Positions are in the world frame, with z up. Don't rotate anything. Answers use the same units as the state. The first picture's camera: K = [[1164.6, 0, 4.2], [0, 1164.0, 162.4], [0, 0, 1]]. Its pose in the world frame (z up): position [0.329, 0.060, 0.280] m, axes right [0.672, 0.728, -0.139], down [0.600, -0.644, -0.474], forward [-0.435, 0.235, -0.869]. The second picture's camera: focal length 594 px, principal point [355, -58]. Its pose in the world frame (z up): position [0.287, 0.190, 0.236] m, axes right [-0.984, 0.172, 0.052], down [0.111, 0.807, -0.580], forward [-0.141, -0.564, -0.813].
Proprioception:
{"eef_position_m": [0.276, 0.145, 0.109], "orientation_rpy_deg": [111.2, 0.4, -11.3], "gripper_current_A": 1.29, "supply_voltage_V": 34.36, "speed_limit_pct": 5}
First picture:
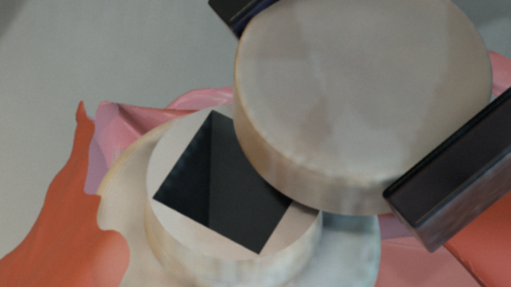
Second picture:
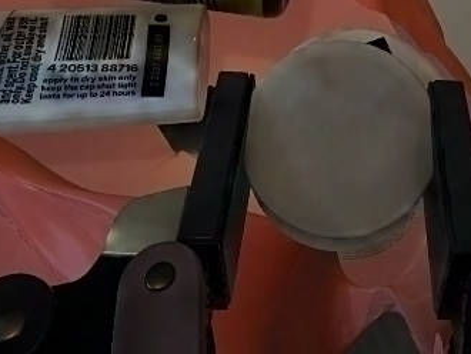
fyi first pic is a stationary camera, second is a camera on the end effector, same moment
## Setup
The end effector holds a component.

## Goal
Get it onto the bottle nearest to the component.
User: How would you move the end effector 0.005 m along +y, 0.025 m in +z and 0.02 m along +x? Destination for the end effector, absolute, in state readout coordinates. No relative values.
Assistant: [0.296, 0.150, 0.134]
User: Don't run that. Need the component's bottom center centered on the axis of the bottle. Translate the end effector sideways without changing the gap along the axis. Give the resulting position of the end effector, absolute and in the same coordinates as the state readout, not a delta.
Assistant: [0.267, 0.127, 0.109]
